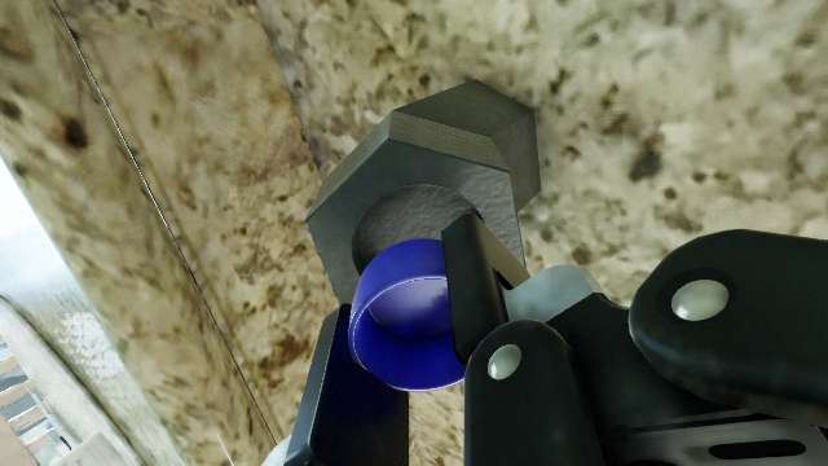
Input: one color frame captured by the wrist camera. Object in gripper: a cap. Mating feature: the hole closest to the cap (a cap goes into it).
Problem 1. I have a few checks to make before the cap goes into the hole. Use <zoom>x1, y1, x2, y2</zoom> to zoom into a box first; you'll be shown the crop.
<zoom>310, 140, 570, 400</zoom>
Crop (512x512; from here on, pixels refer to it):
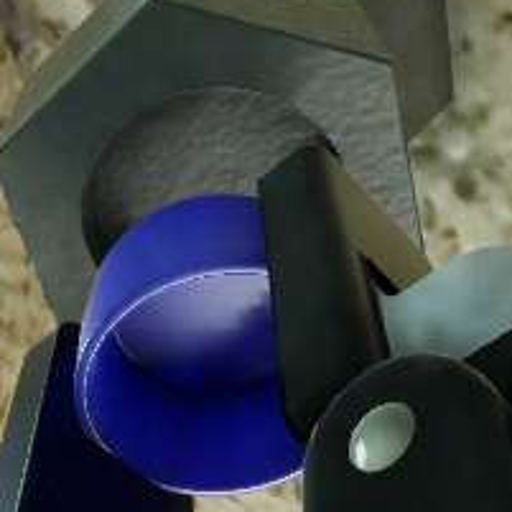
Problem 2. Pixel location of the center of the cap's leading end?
(217, 295)
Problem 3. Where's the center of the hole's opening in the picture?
(215, 215)
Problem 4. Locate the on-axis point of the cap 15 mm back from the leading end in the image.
(230, 392)
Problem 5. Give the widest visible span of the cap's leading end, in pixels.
248 px
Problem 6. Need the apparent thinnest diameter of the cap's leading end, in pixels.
198 px
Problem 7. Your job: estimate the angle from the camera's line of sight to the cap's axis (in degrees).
39 degrees
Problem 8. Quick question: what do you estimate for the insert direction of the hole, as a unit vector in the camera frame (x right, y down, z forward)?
[-0.01, -0.46, 0.89]
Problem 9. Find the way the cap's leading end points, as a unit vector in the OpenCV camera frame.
[-0.07, -0.51, 0.85]
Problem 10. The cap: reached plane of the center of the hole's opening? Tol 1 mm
no
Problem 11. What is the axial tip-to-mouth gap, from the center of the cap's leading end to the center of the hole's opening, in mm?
18 mm
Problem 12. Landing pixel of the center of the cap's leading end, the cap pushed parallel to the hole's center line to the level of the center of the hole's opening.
(213, 216)
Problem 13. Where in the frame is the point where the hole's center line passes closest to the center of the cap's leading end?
(219, 294)
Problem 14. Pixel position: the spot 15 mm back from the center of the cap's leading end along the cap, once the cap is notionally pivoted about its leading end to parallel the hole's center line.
(221, 385)
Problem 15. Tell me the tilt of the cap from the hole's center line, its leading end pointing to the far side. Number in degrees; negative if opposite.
-4
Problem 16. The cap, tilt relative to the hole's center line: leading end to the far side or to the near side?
near side
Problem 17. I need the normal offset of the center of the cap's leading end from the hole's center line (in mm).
0 mm
